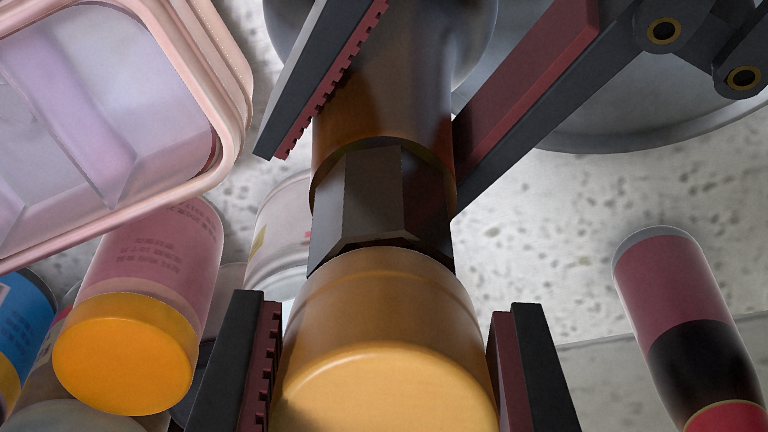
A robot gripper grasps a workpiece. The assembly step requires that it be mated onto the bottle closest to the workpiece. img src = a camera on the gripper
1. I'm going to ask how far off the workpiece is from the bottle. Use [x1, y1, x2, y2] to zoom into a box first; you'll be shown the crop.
[270, 62, 640, 432]
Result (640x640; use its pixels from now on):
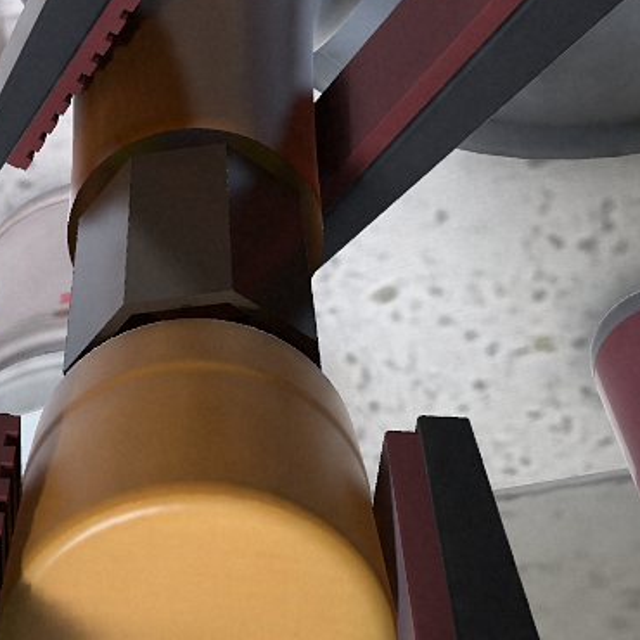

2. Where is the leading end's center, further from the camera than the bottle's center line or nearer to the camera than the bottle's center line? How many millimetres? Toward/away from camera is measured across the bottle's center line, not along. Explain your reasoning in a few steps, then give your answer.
Leading end at (195, 462), bottle at (196, 399)
Gap along the axis ≈ 6.9 mm
Pushed straight on, it lands at (194, 418)
Its miss has a component of 18.4 px further from the camera
Scale that way ≈ 7.27 px/mm
Offset = 18.4 / 7.27 = 2.5 mm
=> further, 2.5 mm

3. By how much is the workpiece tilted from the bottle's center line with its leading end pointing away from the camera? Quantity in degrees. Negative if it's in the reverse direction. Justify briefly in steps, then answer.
Leading end at (195, 462)
20 mm back along its center line: (195, 580)
If it were straight, that would be at (196, 614)
The difference has a component of 30.9 px nearer to the camera
At about 7.66 px/mm, that's 30.9 / 7.66 = 4.0 mm
Its back end leans asin(4.0 / 20) = 12° that way, so its leading end points further from the camera
=> 12

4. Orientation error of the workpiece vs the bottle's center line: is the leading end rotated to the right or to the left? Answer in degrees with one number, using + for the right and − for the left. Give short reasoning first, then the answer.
Leading end at (195, 462)
20 mm back along its center line: (195, 580)
If it were straight, that would be at (196, 614)
The difference has a component of 0.4 px to the left
At about 11.14 px/mm, that's 0.4 / 11.14 = 0.0 mm
Its back end leans asin(0.0 / 20) = 0° that way
=> 0
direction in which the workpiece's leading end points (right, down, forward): [0.00, -0.40, 0.92]
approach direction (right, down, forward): [0.00, -0.58, 0.82]
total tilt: 12°
